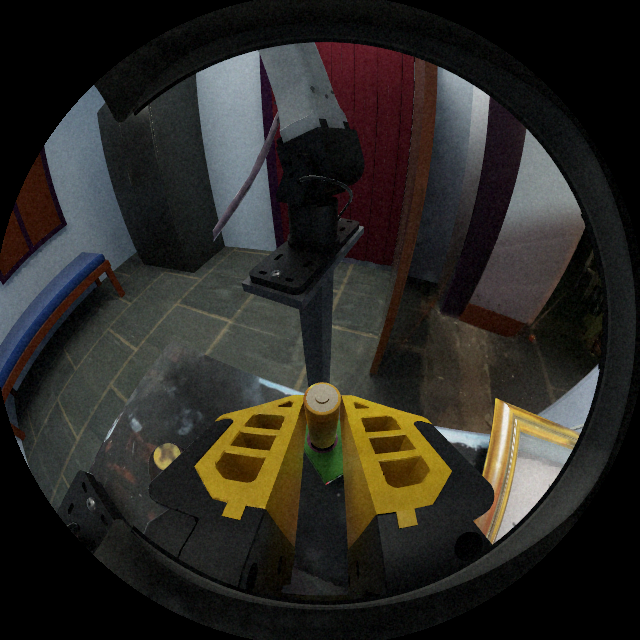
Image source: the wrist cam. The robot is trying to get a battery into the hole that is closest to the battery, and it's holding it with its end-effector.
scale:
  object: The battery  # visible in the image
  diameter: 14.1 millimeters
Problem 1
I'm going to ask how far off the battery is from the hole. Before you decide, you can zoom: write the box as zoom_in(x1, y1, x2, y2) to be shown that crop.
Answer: zoom_in(270, 380, 370, 480)
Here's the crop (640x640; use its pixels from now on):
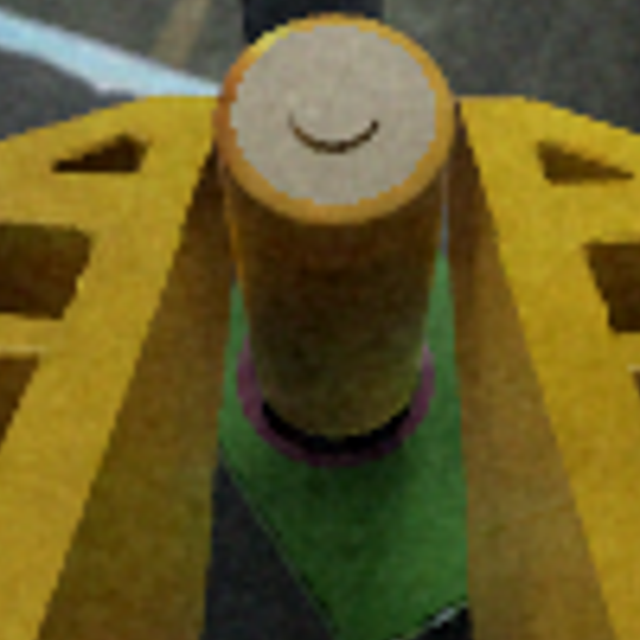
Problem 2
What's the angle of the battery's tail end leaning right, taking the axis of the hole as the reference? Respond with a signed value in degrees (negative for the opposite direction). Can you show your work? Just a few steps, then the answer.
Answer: Leading end at (337, 363)
50 mm back along its center line: (333, 104)
If it were straight, that would be at (334, 154)
The difference has a component of 0.7 px left
At about 17.64 px/mm, that's 0.7 / 17.64 = 0.0 mm
Its tail end leans asin(0.0 / 50) = 0° that way
Answer: 0
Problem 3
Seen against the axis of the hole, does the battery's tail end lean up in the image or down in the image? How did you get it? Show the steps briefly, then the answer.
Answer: Leading end at (337, 363)
50 mm back along its center line: (333, 104)
If it were straight, that would be at (334, 154)
The difference has a component of 50.7 px up in the image
At about 15.89 px/mm, that's 50.7 / 15.89 = 3.2 mm
Its tail end leans asin(3.2 / 50) = 4° that way, so its leading end points down in the image
Answer: up
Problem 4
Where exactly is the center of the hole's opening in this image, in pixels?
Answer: (335, 375)
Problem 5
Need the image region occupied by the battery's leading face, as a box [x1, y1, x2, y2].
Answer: [256, 290, 418, 438]
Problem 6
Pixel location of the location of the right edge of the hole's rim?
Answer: (420, 373)
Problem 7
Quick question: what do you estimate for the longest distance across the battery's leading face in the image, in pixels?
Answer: 163 px
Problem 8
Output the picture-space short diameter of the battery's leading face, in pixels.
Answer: 148 px
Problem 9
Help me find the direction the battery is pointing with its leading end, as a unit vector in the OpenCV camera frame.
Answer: [0.01, 0.73, 0.68]
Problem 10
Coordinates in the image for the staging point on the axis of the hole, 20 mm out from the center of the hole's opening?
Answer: (333, 317)
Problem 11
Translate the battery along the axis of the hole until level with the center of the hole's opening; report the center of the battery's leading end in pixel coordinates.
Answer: (337, 374)
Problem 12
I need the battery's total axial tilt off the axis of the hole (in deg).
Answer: 4 deg
